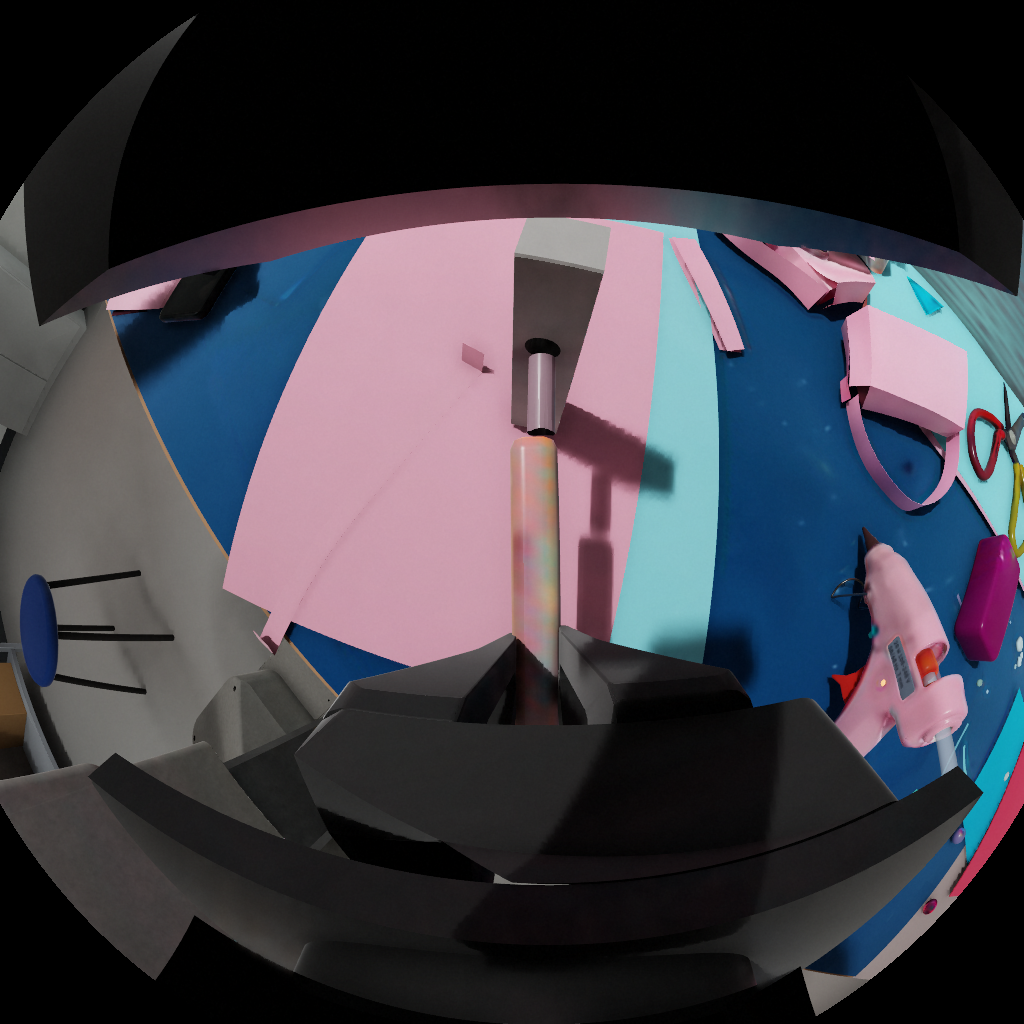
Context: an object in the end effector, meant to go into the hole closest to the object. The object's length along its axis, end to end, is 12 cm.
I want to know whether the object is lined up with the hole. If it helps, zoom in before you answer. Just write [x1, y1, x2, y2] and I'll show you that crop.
[460, 300, 610, 450]
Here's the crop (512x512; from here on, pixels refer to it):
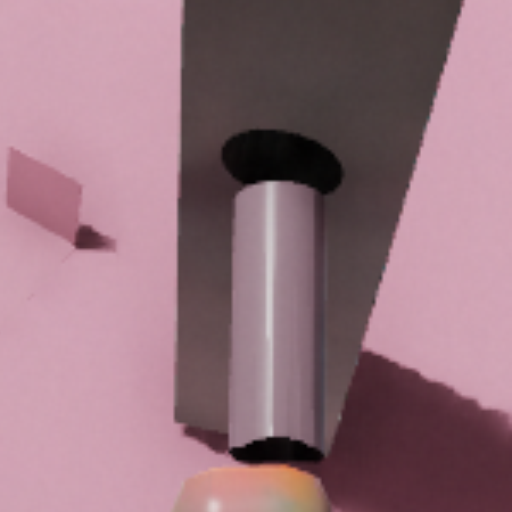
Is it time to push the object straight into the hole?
Not yet. Tilt the object's rear end 13° left and 5° towards the camera, pivoting on its leading end. Then guide it straight in.
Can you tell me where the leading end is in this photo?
(279, 200)
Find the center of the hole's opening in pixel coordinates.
(281, 165)
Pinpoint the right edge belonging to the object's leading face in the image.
(325, 202)
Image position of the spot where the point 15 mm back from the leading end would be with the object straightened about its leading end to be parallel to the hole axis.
(247, 331)
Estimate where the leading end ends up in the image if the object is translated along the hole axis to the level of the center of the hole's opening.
(287, 167)
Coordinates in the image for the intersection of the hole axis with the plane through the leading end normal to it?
(273, 198)
